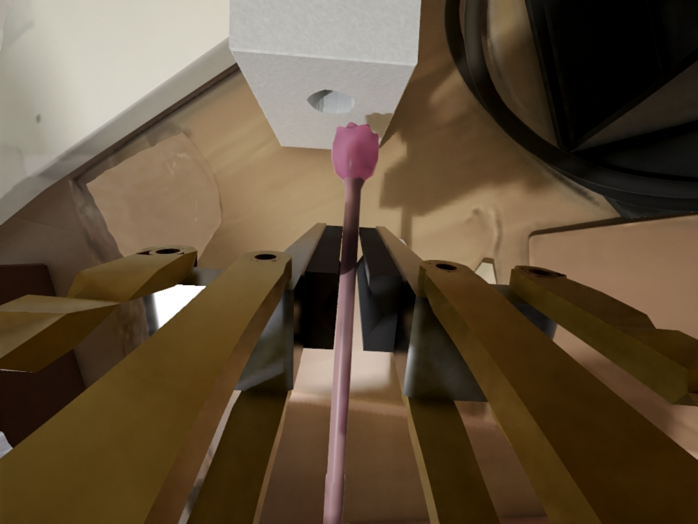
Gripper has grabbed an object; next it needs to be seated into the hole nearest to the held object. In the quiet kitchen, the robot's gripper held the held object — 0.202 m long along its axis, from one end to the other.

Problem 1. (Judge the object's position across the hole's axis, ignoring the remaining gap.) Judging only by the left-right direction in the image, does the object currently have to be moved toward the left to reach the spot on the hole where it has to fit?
Yes
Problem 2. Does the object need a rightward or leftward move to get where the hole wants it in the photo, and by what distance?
Leftward, 11.7 mm
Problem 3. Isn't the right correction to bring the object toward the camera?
No
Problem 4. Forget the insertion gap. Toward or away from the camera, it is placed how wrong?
Too much toward the camera
